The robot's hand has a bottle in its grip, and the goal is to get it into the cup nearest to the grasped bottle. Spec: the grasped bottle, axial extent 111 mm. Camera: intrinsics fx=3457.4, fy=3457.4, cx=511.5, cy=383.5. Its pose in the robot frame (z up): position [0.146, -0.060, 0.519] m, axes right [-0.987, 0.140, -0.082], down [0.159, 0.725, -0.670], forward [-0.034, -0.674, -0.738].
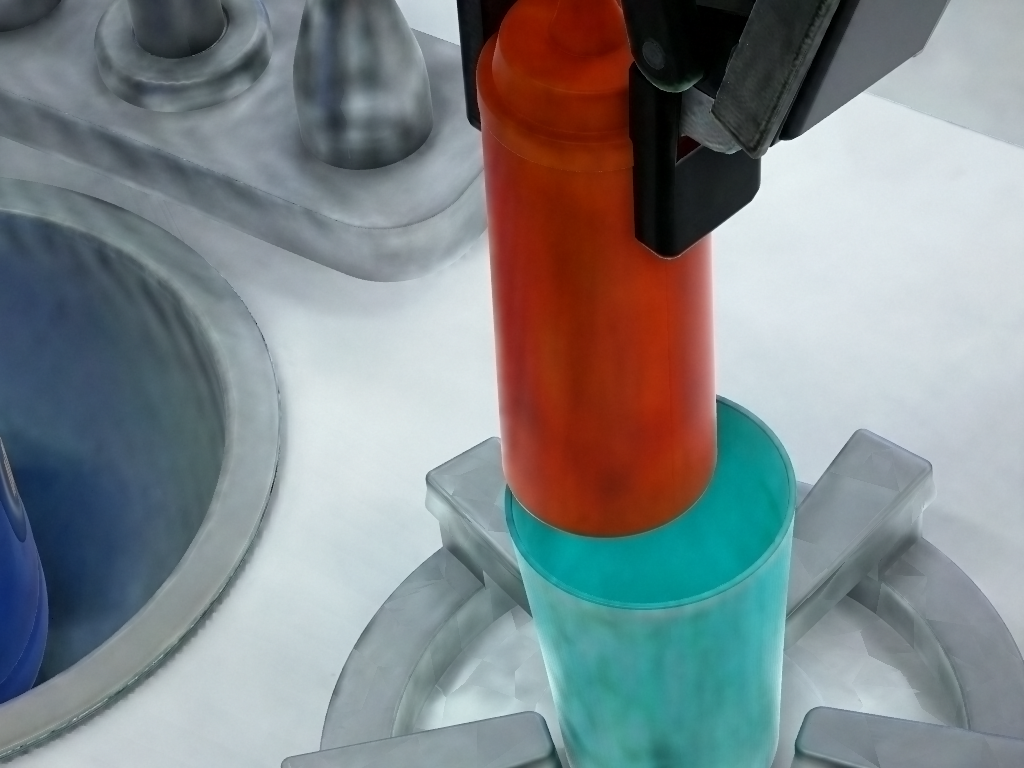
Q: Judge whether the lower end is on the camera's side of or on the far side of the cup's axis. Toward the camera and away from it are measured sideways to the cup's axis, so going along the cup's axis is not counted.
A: far side
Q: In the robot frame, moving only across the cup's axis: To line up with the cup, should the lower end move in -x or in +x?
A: -x
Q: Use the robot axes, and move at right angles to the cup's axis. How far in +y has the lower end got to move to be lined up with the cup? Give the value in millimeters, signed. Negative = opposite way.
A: 5.8
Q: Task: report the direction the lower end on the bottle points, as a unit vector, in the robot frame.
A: [0.02, 0.00, -1.00]
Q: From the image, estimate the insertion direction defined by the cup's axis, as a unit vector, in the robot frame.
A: [0.00, 0.00, -1.00]
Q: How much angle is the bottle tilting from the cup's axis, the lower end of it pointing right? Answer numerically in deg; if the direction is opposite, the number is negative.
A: -0.9
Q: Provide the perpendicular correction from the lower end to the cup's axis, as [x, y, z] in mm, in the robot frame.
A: [-5.6, 5.8, 0.0]
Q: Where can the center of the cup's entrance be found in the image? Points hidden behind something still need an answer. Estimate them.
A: [649, 493]
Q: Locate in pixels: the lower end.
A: [609, 460]
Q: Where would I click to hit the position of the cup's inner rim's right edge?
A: [789, 481]
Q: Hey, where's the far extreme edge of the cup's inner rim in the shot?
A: [640, 390]
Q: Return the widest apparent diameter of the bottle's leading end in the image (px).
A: 214 px
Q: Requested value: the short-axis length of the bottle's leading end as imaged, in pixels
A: 160 px
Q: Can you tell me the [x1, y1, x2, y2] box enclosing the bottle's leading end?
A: [503, 381, 716, 541]
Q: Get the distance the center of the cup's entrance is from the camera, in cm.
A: 57.6 cm
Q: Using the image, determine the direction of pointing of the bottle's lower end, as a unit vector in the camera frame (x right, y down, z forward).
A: [0.07, 0.67, 0.74]
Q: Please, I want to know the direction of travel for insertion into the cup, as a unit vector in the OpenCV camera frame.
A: [0.08, 0.67, 0.74]
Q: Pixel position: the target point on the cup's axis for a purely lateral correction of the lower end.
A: [648, 480]
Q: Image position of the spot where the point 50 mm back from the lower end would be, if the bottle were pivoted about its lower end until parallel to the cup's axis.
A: [590, 250]
